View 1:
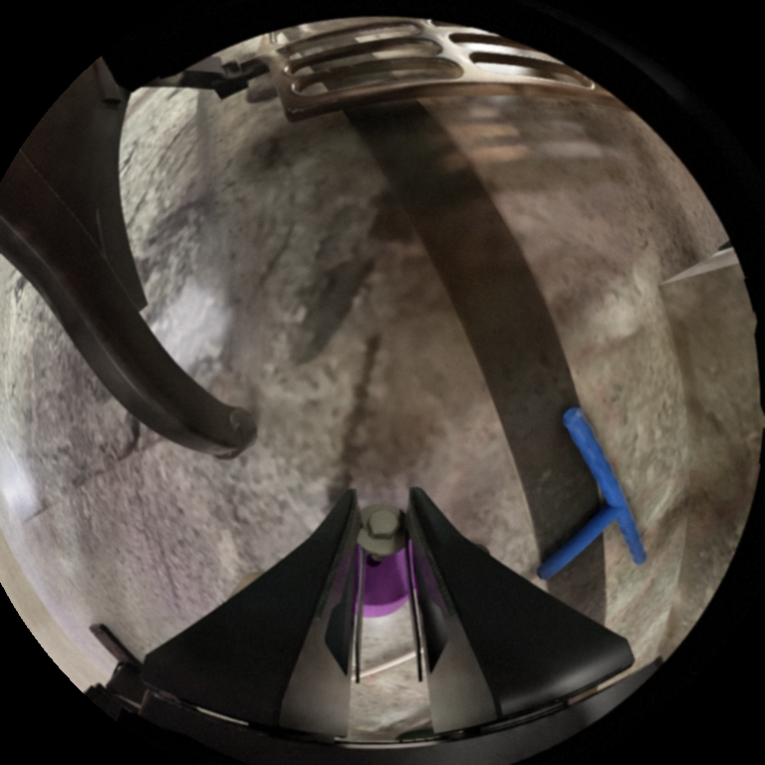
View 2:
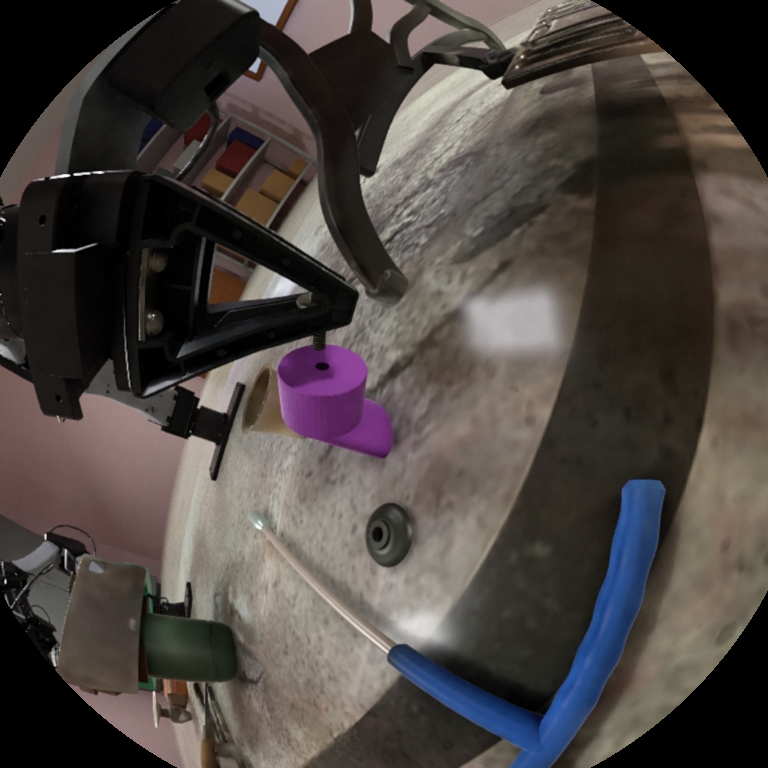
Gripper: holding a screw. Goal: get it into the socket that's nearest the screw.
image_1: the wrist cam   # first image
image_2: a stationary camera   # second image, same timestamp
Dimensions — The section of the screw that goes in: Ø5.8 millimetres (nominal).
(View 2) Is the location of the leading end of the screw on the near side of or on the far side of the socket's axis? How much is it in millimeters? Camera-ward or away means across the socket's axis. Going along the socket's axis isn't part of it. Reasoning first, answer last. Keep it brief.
View 2: leading end at x=318, y=348, socket at x=322, y=366
View 1: leading end at x=378, y=554, socket at x=373, y=559
Let g be the gap along the axis, d the offset away from view 2's camera, and s the offset to the right in view 2
s ≈ -1.7 mm
In view 2 it looks 7.6 mm out along the axis: 0.83 g + 0.56 d = 7.6
In view 1 it looks 1.6 mm across the axis (right is positive): -1.0 d + 0.07 s = 1.6
Solving: g = 10.3 mm, d = -1.7 mm
Answer: near side, 1.7 mm
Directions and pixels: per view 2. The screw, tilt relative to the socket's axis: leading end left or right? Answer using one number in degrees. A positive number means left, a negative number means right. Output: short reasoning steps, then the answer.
Leading end at x=318, y=348
20 mm back along its center line: x=320, y=306
If it were straight, that would be at x=319, y=305
The difference has a component of 0.9 px right
At about 2.48 px/mm, that's 0.9 / 2.48 = 0.4 mm
Its rear end leans asin(0.4 / 20) = 1° that way, so its leading end points left
Answer: 1
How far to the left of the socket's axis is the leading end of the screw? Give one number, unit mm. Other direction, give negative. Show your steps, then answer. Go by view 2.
Leading end at x=318, y=348, socket at x=322, y=366
Gap along the axis ≈ 10.3 mm
Pushed straight in, it lands at x=318, y=368
Its miss has a component of 3.7 px left
Scale that way ≈ 2.19 px/mm
Offset = 3.7 / 2.19 = 1.7 mm
Answer: 1.7
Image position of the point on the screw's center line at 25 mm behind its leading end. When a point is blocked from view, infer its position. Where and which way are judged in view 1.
x=383, y=524
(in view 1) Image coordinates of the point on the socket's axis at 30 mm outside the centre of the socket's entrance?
x=377, y=527
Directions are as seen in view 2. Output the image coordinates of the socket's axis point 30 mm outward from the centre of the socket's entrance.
x=324, y=305
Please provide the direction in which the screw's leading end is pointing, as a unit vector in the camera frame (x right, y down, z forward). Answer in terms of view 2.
[-0.15, 0.80, 0.59]
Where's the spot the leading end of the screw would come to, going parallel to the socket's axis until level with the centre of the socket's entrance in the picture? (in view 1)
x=376, y=564
